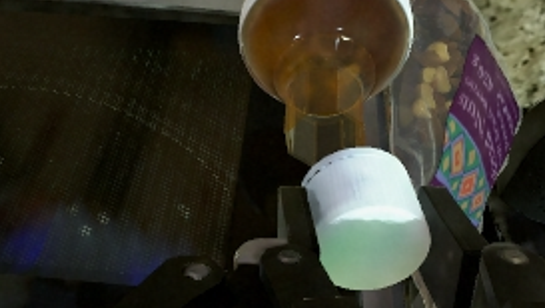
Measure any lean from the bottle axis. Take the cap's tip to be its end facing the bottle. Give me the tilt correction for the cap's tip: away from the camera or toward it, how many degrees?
Toward the camera, 5.4°
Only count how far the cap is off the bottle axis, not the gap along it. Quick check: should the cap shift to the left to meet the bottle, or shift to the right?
It should shift to the left.
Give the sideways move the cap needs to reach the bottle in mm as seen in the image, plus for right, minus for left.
-7.8 mm
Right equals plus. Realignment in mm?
-7.8 mm
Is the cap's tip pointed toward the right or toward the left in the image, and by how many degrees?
Toward the left, 5.4°
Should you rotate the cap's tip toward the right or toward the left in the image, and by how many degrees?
Toward the right, 5.4°
